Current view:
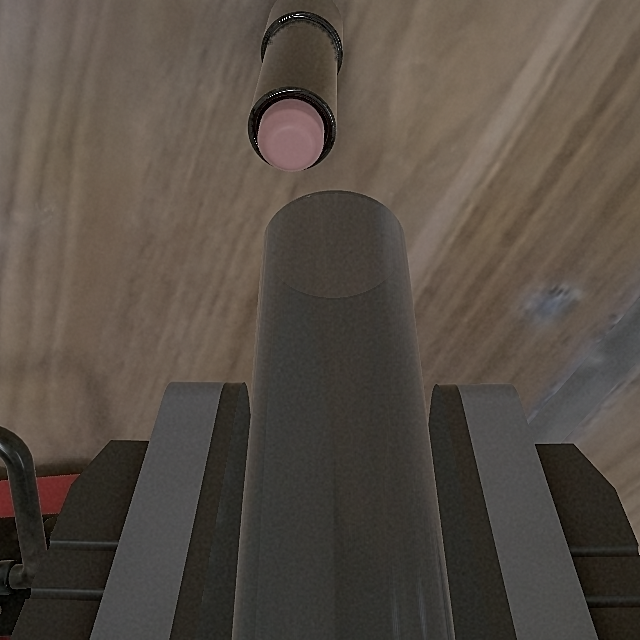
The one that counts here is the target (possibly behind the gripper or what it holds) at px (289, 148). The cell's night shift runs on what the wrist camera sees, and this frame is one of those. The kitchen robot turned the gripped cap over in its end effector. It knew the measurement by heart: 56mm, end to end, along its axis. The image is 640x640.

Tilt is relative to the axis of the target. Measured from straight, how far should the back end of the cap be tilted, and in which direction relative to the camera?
7.4°, toward the camera
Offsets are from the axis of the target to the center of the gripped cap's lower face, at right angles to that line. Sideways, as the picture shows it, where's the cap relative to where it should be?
Too far right
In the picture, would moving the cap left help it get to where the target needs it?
Yes
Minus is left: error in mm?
7.6 mm
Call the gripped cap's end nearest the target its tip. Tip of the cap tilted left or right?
Left
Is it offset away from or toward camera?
Toward
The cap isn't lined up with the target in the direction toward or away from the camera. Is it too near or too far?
Too near
